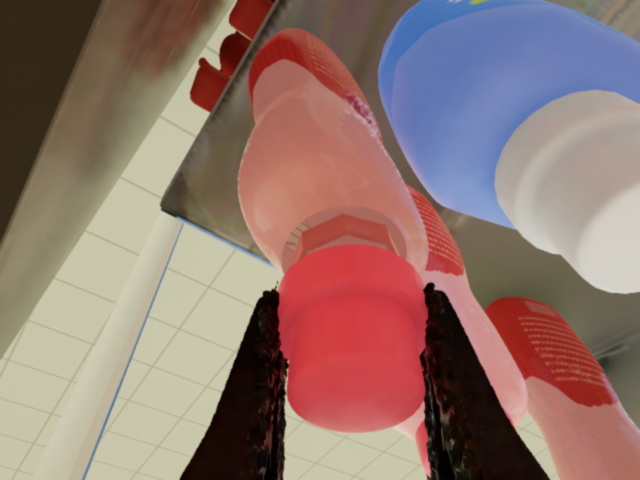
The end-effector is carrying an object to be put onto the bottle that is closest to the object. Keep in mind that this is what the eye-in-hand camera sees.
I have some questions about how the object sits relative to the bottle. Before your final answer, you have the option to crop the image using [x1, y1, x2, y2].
[170, 150, 480, 460]
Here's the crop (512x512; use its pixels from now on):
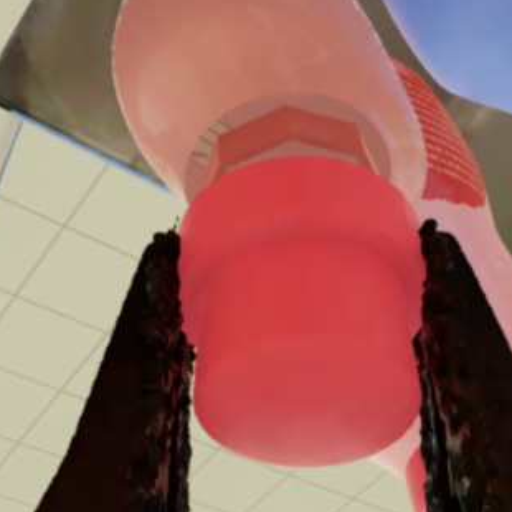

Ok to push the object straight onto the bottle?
No. Tilt the object's rear end 5 degrees right and 3 degrees towards the camera, pivoting on its leading end. Then push it straight on.
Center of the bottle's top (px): (293, 214)
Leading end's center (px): (298, 252)
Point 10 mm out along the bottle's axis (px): (301, 256)
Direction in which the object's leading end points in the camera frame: [0.01, -0.61, 0.79]
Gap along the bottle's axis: 8.9 mm
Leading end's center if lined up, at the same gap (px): (300, 251)
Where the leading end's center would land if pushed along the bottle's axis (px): (291, 214)
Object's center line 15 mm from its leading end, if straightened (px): (312, 327)
